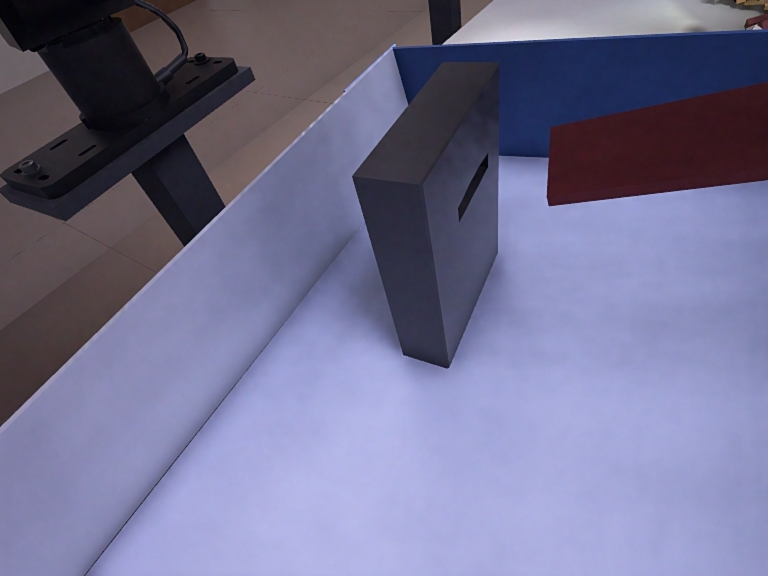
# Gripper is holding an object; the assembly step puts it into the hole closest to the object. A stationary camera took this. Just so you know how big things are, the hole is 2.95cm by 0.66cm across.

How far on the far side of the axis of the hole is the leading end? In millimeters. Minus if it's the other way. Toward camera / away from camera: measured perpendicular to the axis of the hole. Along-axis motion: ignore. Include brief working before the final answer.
Leading end at [549, 164], hole at [474, 184]
Gap along the axis ≈ 21.7 mm
Pushed straight in, it lands at [474, 157]
Its miss has a component of 4.2 px to the near side
Scale that way ≈ 0.9 px/mm
Offset = 4.2 / 0.9 = 4.7 mm
Answer: -4.7
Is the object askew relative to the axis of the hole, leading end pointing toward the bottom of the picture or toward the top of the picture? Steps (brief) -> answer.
Leading end at [549, 164]
30 mm back along its center line: [678, 142]
If it were straight, that would be at [674, 176]
The difference has a component of 34.5 px toward the top of the picture
At about 4.33 px/mm, that's 34.5 / 4.33 = 8.0 mm
Its rear end leans asin(8.0 / 30) = 15° that way, so its leading end points toward the bottom of the picture
Answer: Down
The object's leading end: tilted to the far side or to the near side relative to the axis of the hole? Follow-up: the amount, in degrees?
0°
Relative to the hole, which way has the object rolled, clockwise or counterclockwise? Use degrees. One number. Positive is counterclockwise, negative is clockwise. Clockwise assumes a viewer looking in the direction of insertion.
10
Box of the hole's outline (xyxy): [458, 152, 488, 222]
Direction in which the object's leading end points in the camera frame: [-0.88, 0.04, 0.48]
